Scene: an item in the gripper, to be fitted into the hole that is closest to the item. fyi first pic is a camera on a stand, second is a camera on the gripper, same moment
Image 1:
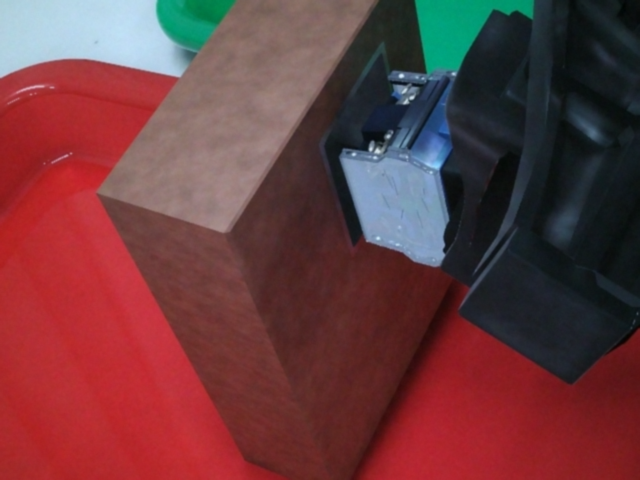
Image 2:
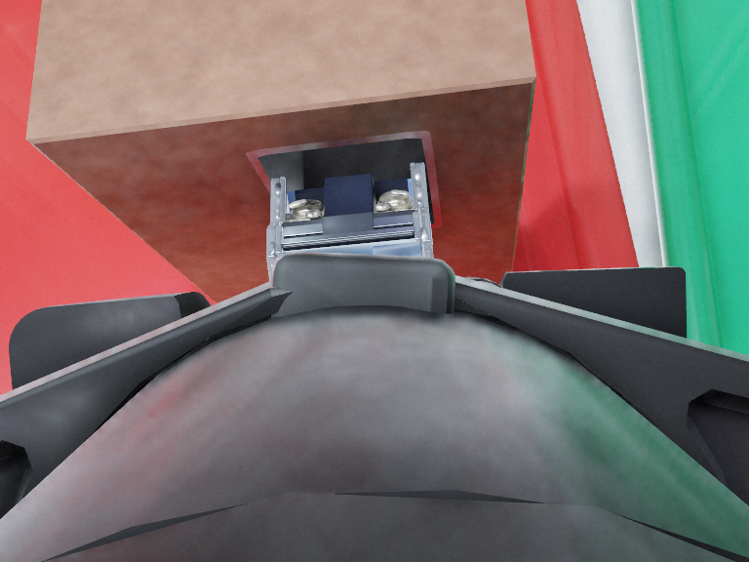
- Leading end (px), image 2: (357, 207)
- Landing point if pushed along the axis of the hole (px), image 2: (356, 195)
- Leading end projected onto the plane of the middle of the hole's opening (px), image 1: (367, 154)
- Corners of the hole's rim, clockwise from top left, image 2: (255, 156), (421, 136), (435, 224), (305, 238)
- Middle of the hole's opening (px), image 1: (367, 153)
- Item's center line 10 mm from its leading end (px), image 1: (416, 165)
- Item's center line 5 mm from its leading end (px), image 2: (358, 230)
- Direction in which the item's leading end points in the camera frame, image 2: [-0.06, -0.92, 0.39]
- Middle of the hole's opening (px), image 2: (355, 194)
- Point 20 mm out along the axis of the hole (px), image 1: (445, 173)
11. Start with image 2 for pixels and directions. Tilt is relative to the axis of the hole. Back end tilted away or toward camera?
toward
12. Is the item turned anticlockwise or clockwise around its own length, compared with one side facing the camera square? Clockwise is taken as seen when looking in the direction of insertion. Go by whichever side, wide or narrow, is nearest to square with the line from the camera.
Anticlockwise
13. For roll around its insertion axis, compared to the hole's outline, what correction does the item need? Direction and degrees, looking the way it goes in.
Counterclockwise 1.7°
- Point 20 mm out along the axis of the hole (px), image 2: (360, 288)
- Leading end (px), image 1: (378, 156)
